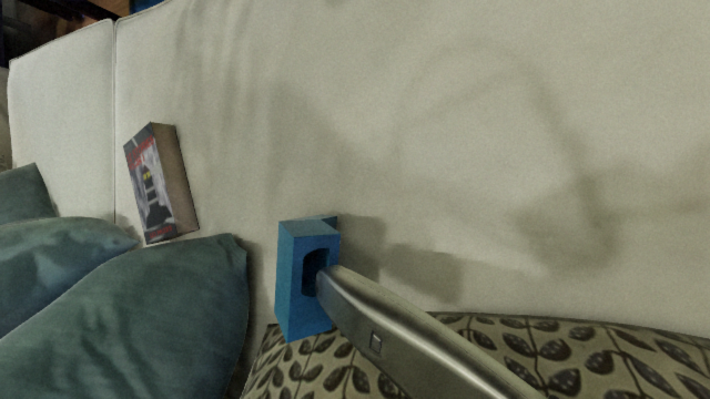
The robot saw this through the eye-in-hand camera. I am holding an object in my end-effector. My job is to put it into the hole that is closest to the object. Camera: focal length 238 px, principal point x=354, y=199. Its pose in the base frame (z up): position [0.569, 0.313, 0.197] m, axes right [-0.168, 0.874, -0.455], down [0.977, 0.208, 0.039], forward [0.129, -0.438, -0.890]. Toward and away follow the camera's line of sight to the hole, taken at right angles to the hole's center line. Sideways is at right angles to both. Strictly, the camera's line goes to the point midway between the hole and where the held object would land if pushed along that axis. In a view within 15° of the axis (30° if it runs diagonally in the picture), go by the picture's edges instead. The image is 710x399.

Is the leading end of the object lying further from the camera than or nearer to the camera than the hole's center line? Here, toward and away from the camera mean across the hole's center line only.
Further

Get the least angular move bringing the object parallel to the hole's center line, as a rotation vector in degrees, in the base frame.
[12, -1, 2]

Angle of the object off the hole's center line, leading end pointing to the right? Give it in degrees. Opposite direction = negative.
-7

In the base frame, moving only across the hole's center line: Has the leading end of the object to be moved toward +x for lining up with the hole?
No

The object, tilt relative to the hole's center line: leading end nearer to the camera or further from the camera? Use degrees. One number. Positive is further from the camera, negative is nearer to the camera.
-10

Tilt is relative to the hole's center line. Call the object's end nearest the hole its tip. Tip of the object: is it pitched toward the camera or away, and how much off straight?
Toward, 10°

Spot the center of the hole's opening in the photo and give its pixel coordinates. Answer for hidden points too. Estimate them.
x=315, y=273

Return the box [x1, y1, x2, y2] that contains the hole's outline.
[301, 247, 329, 297]

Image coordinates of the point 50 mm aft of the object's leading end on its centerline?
x=363, y=315

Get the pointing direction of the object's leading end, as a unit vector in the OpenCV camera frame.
[-0.66, -0.26, 0.70]

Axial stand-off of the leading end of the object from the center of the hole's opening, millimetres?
2 mm

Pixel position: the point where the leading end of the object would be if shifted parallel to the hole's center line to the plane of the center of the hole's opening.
x=319, y=276

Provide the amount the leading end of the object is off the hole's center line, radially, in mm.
5 mm
